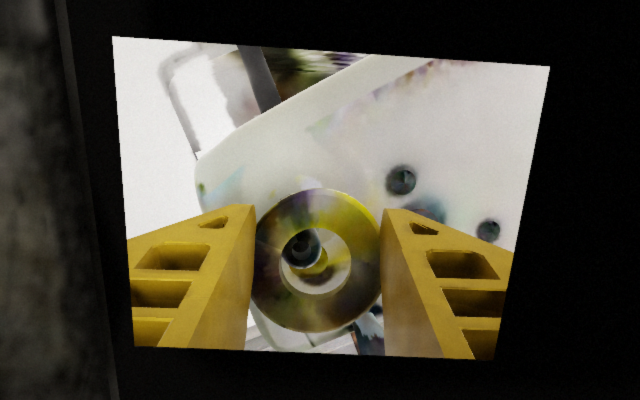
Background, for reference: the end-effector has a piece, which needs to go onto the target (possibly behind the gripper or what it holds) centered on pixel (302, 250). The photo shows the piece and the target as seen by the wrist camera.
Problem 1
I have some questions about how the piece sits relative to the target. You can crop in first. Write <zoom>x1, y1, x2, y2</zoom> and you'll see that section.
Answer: <zoom>180, 120, 390, 330</zoom>
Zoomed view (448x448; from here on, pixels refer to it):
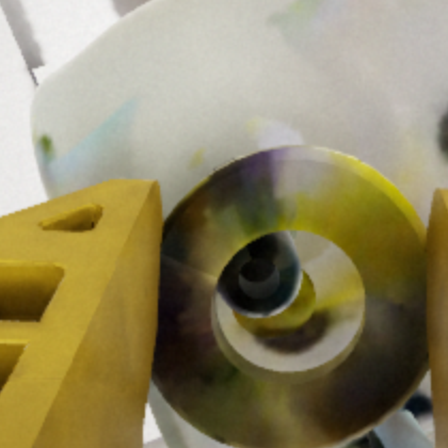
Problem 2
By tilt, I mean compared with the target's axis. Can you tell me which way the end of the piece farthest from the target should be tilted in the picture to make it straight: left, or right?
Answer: Right
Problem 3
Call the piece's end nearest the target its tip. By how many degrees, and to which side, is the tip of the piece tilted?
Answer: 5° to the right
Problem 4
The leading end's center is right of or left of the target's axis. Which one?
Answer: right
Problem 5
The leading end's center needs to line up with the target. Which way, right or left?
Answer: left
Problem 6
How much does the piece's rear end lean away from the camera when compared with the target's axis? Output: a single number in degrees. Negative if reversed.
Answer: -9
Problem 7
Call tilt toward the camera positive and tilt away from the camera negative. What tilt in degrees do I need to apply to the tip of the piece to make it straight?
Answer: +9°
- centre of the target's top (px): [260, 278]
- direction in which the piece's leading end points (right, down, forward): [0.01, -0.11, 0.99]
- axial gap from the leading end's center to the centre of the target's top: 7.6 mm
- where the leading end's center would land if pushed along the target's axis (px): [280, 274]
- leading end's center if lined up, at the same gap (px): [265, 300]
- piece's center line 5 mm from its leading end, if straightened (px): [291, 312]
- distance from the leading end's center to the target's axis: 2.6 mm
